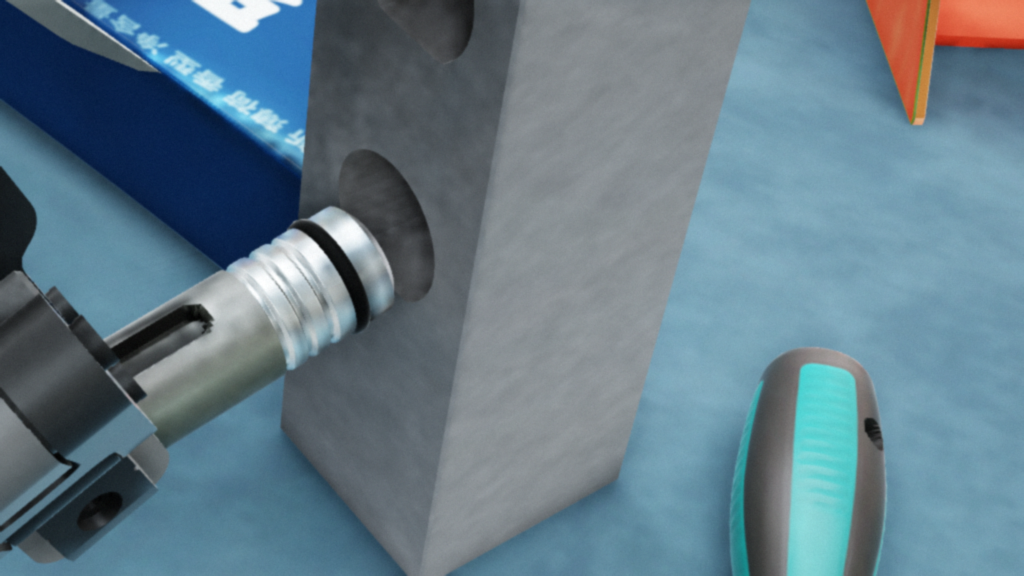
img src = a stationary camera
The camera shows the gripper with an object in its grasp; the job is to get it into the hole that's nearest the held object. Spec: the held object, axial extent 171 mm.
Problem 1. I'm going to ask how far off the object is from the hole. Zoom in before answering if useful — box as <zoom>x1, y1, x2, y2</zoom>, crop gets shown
<zoom>50, 140, 460, 550</zoom>
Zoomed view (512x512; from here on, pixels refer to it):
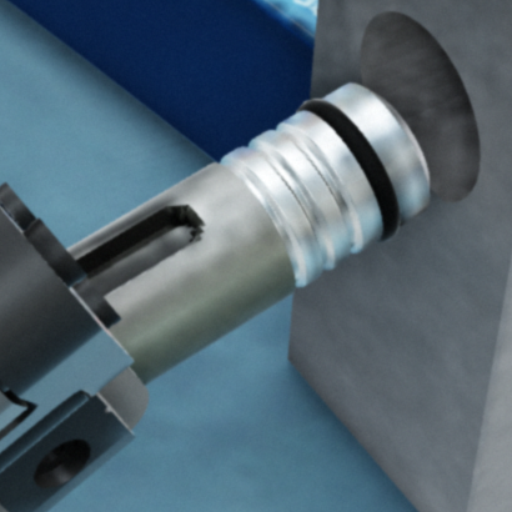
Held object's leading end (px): (395, 142)
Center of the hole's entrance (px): (418, 108)
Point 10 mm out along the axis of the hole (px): (348, 138)
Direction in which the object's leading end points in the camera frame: [0.78, -0.50, 0.38]
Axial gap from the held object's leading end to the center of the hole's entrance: 3.0 mm
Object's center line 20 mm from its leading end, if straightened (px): (250, 205)
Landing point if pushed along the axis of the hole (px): (416, 132)
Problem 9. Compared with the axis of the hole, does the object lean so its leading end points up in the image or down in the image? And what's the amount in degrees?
7° up
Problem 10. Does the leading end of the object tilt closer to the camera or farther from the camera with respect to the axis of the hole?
Closer
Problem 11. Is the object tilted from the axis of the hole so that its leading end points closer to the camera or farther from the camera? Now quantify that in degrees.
8° closer
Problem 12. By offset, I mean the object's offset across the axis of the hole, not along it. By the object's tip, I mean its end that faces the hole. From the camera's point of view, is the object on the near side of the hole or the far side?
The far side.
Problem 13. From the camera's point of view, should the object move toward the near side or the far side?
Toward the near side.
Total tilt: 11°
